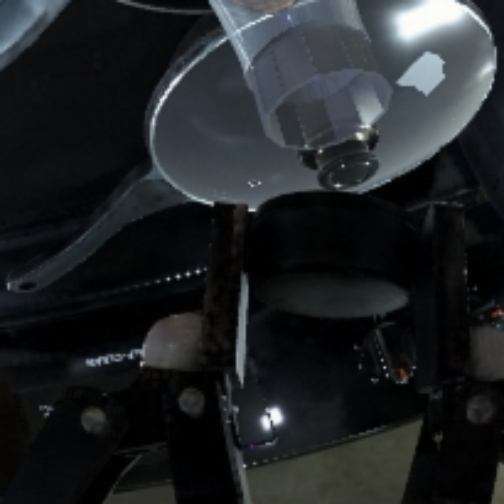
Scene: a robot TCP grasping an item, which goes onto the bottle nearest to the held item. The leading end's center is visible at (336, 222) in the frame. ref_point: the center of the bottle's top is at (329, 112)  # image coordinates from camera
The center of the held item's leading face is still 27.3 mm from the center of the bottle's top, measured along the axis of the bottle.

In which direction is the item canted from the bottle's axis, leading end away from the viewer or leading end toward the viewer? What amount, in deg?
Away, 5°

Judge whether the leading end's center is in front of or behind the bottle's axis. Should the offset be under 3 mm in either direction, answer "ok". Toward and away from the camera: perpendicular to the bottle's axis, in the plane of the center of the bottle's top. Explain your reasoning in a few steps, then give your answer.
Leading end at (336, 222), bottle at (329, 112)
Gap along the axis ≈ 27.3 mm
Pushed straight on, it lands at (305, 130)
Its miss has a component of 9.6 px away from the viewer
Scale that way ≈ 2.01 px/mm
Offset = 9.6 / 2.01 = 4.8 mm
Answer: Behind

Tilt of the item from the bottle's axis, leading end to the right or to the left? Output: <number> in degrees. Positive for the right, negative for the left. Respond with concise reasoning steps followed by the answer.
Leading end at (336, 222)
10 mm back along its center line: (335, 260)
If it were straight, that would be at (349, 259)
The difference has a component of 14.3 px to the left
At about 4.29 px/mm, that's 14.3 / 4.29 = 3.3 mm
Its tail end leans asin(3.3 / 10) = 19° that way, so its leading end points to the right
Answer: 19
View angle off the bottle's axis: 58°
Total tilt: 20°
